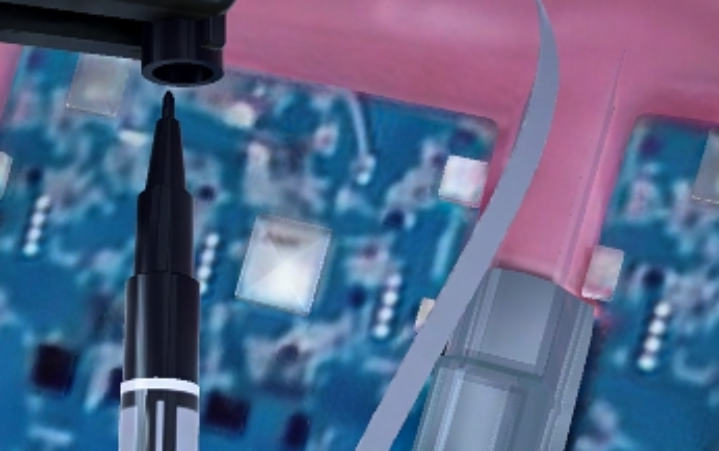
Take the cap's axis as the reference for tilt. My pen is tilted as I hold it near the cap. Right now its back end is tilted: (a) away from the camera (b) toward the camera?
b
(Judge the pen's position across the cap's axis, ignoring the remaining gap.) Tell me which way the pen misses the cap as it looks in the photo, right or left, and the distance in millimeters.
Left, 2 millimeters
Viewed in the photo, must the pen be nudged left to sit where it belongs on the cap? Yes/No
No
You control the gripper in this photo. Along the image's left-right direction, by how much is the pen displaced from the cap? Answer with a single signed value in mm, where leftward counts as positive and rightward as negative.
+2 mm
